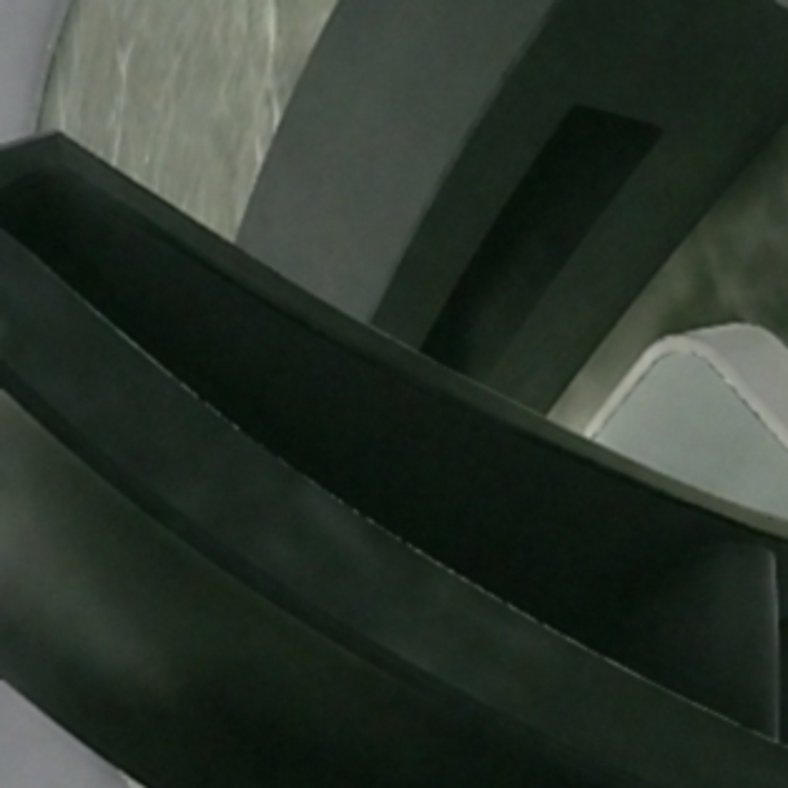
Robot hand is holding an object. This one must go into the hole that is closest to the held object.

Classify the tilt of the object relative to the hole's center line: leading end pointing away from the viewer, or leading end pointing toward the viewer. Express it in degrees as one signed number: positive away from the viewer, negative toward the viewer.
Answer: 0.8
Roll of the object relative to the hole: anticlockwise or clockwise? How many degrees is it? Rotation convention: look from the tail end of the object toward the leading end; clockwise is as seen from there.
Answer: Anticlockwise, 0.4 degrees
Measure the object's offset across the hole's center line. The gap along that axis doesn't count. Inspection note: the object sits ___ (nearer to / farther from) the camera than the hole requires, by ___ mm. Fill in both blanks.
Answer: Farther from, 20.0 mm
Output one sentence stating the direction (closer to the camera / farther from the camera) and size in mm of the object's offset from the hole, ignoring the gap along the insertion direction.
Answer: The object is 20.0 mm farther from the camera.
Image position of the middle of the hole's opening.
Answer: (501, 292)
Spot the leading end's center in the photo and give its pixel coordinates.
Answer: (599, 441)
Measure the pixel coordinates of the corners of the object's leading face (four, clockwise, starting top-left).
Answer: (661, 329), (730, 316), (559, 518), (487, 556)
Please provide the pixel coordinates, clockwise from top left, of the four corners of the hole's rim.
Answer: (574, 103), (669, 126), (463, 418), (368, 449)
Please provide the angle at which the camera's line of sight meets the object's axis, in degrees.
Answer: 75.5 degrees
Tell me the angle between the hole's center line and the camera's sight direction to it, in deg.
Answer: 62.7 degrees
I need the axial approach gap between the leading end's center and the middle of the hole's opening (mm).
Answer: 25.1 mm
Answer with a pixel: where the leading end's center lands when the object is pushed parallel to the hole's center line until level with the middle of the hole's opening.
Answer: (517, 342)
